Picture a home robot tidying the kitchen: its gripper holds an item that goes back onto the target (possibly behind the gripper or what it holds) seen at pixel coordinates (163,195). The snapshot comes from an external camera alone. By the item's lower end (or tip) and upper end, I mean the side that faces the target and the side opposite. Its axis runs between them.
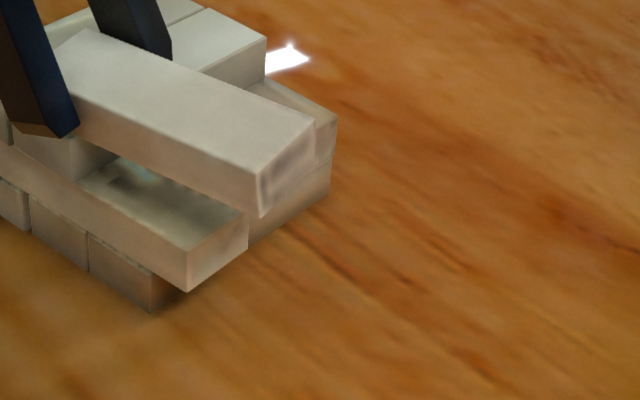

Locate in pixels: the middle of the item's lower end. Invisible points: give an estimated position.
(171, 140)

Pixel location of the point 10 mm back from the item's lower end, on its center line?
(166, 108)

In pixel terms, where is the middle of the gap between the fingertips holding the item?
(96, 91)

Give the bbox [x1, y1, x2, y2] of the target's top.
[75, 144, 252, 252]

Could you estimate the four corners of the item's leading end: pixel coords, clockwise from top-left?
(32, 116), (95, 70), (319, 164), (260, 221)

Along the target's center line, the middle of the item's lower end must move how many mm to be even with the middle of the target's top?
17 mm

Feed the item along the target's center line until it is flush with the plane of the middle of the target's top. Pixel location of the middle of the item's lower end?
(171, 193)

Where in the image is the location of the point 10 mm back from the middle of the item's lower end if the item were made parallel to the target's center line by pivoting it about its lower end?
(170, 107)

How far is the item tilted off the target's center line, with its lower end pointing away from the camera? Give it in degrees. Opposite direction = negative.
3

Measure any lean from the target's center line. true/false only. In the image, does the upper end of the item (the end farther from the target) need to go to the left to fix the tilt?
false

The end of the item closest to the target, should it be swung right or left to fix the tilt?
It should be swung left.

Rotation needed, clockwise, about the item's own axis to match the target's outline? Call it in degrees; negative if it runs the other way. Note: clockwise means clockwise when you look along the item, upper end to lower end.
3

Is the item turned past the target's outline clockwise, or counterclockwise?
counterclockwise
